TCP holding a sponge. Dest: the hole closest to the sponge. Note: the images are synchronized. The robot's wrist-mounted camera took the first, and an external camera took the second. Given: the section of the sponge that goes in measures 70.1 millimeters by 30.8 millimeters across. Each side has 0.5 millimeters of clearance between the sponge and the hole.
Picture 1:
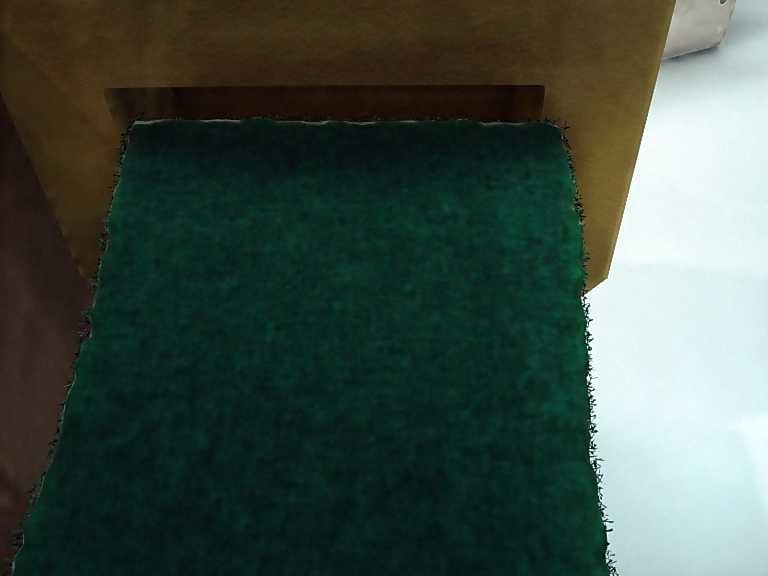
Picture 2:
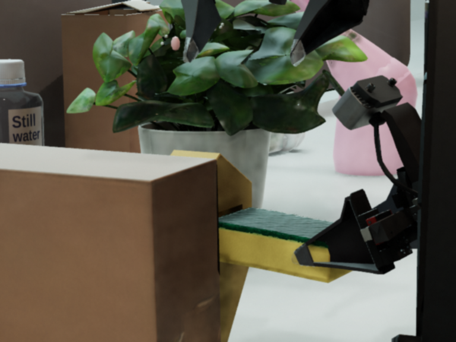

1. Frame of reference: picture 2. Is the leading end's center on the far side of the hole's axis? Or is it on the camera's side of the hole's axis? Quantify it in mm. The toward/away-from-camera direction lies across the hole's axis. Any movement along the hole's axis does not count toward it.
4 mm to the far side
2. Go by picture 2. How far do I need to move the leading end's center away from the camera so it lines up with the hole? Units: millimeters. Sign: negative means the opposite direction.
-4
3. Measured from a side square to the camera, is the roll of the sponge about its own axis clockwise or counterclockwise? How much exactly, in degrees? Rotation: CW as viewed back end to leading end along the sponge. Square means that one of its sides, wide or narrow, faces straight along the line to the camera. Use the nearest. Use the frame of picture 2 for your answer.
15° counterclockwise
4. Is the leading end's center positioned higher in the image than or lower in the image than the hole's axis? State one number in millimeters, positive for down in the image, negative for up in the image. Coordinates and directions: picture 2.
-1
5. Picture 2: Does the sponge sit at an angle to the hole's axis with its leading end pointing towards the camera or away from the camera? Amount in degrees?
1° towards
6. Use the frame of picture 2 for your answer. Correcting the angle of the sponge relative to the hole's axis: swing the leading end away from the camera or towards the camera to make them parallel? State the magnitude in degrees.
1° away
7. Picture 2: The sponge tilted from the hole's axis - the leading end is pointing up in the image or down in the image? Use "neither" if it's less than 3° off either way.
Up
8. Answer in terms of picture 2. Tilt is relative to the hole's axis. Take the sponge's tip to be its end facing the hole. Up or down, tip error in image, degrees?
Up 4°
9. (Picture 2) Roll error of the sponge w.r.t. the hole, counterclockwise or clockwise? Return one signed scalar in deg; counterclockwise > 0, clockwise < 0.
-1
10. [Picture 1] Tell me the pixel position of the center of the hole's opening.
x=328, y=161
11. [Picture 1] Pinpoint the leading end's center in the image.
x=350, y=176
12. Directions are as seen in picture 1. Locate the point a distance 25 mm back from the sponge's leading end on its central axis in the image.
x=341, y=294
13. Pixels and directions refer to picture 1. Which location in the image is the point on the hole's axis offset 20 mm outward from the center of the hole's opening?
x=319, y=244
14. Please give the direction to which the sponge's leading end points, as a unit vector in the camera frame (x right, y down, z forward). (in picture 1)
[0.03, -0.80, 0.60]
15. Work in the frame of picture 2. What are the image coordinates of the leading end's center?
x=227, y=231
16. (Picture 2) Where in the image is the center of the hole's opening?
x=221, y=231
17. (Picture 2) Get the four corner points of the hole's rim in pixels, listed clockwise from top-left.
x=198, y=219, x=242, y=203, x=242, y=243, x=198, y=261
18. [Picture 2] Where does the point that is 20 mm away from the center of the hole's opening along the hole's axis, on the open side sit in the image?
x=244, y=234
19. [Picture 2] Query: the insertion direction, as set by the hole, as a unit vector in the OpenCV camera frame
[-0.88, -0.07, 0.47]
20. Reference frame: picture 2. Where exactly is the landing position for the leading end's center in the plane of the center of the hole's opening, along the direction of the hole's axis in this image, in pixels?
x=223, y=230
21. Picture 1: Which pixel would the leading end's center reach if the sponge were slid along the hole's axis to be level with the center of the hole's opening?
x=351, y=162
